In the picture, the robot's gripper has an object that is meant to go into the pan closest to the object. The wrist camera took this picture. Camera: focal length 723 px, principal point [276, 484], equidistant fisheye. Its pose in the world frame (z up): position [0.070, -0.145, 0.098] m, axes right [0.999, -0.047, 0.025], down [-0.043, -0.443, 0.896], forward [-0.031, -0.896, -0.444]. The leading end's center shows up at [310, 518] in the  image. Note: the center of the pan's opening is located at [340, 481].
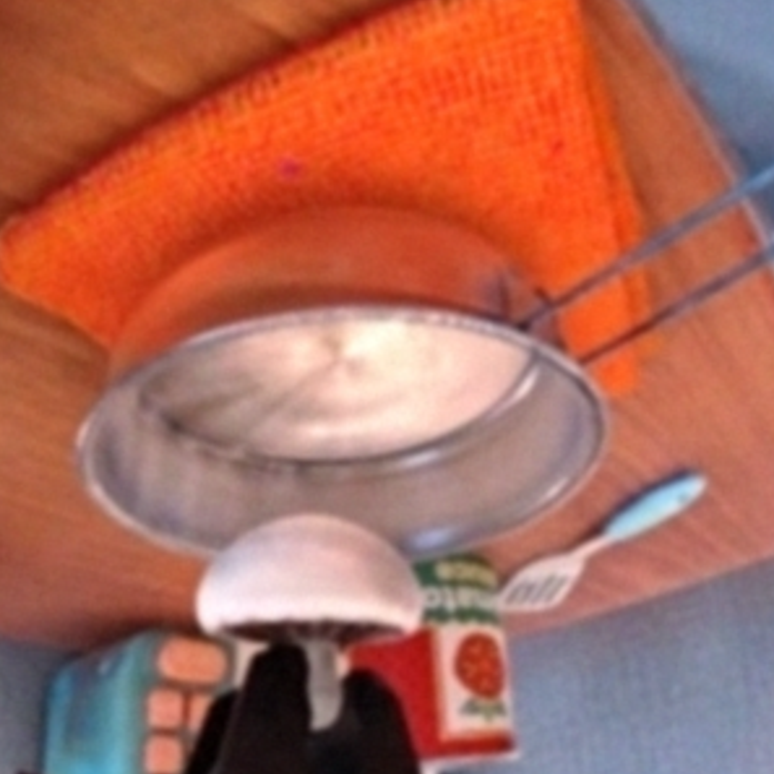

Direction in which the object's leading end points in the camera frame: [0.02, -0.94, 0.33]
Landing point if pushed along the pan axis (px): [310, 518]
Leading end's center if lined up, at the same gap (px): [340, 482]

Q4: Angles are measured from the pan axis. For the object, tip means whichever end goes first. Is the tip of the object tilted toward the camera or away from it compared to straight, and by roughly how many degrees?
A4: Toward the camera, 7°

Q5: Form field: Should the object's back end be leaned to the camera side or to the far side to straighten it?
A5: The back end should be leaned 7° to the camera side.

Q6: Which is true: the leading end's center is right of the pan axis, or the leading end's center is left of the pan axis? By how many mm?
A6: Left, 6.4 mm

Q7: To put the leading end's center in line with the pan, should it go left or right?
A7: Right

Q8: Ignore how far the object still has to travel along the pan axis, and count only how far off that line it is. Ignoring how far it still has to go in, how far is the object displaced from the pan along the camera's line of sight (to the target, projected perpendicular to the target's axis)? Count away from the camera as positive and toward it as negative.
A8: +16.2 mm

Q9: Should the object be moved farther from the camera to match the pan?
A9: No

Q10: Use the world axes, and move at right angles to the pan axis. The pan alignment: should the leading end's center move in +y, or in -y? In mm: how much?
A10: +y, 16.4 mm

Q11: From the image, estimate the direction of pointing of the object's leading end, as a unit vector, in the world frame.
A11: [0.05, 0.12, -0.99]

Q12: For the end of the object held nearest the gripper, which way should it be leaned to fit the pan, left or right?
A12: right

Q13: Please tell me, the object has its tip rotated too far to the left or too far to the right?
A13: Too far to the right.

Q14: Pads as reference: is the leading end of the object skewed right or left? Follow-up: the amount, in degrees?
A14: Left, 15°
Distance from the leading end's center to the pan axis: 17.4 mm
